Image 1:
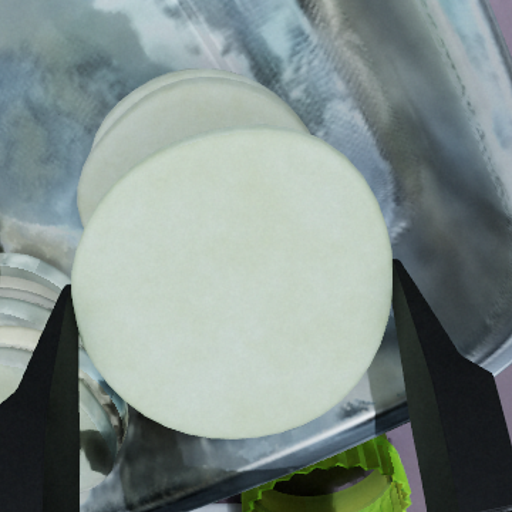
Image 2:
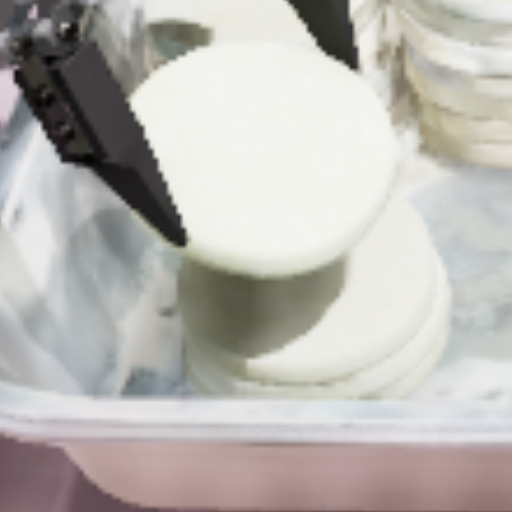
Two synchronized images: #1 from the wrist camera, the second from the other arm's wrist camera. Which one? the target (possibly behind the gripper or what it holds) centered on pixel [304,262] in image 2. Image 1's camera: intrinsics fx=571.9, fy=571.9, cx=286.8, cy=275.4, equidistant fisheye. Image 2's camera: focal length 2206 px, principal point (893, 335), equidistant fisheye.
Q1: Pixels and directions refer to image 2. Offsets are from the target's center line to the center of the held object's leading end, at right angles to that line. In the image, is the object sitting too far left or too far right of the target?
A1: Left

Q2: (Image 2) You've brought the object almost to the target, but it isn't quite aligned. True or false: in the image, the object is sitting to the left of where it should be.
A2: True

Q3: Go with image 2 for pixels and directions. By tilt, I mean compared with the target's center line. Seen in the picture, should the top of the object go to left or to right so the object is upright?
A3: left

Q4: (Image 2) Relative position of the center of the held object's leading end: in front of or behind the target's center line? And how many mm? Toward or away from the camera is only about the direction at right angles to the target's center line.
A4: In front, 6.5 mm

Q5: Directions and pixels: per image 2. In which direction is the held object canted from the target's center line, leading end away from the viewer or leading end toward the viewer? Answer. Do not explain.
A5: Away

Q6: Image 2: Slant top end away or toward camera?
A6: away
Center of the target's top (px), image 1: (200, 209)
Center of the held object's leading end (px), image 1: (235, 285)
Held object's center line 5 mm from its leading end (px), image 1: (235, 292)
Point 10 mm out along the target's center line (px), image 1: (198, 225)
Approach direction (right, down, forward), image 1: [-0.09, -0.53, 0.85]
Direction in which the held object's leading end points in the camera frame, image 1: [-0.09, -0.32, 0.94]
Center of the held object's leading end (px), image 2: (257, 165)
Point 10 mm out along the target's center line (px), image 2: (299, 234)
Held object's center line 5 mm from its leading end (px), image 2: (257, 152)
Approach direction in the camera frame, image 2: [-0.04, 0.72, 0.70]
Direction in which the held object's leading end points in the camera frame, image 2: [-0.23, 0.62, 0.75]
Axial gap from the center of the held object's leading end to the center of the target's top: 41.1 mm
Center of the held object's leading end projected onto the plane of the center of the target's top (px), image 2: (280, 283)
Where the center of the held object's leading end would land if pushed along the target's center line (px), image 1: (233, 209)
